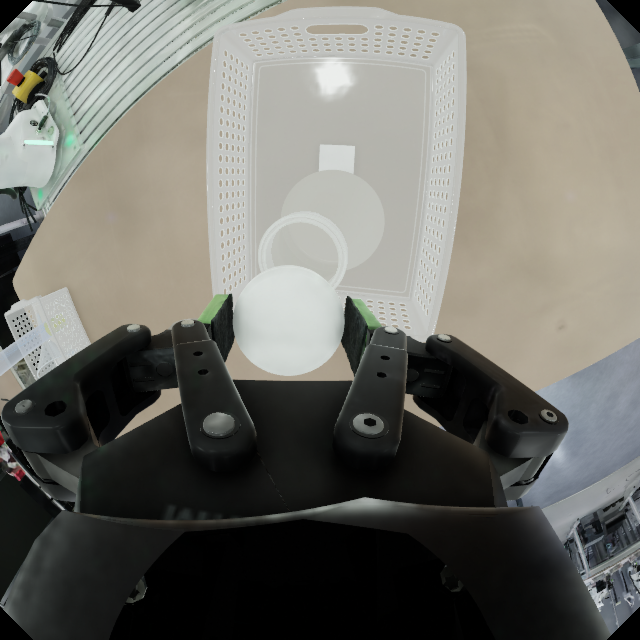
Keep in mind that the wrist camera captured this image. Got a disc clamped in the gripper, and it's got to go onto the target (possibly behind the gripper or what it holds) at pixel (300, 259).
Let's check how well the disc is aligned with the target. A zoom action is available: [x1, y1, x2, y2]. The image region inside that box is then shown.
[140, 140, 400, 400]
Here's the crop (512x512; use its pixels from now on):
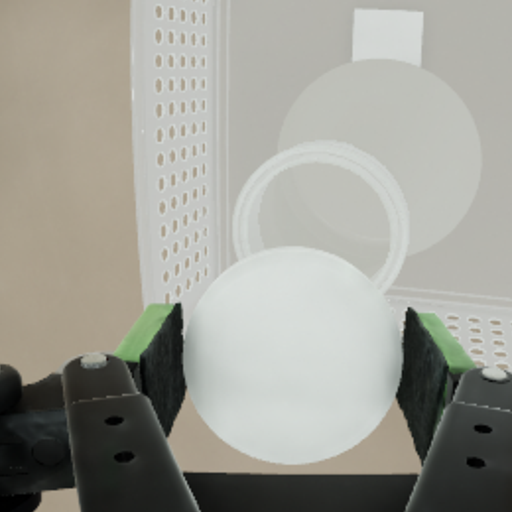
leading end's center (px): (292, 350)
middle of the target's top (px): (316, 235)
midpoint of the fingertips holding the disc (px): (292, 343)
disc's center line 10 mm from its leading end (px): (292, 360)
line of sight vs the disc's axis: 15°
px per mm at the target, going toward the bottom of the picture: 3.8
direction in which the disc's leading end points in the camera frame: [-0.11, -0.26, 0.96]
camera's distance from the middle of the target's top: 14.7 cm
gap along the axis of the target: 0.98 cm
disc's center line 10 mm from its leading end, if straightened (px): (282, 368)
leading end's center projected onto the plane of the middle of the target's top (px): (300, 334)
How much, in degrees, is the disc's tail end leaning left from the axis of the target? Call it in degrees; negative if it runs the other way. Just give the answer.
-14
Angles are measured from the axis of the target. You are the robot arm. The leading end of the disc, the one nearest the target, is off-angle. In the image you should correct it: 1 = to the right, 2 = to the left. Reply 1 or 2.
1
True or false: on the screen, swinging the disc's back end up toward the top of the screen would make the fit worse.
True
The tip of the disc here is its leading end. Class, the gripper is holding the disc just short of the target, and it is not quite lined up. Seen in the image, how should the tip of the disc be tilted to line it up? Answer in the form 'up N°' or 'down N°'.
up 11°
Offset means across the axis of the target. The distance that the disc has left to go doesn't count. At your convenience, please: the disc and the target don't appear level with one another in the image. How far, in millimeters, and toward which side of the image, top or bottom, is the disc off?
Toward the bottom, 27.4 mm
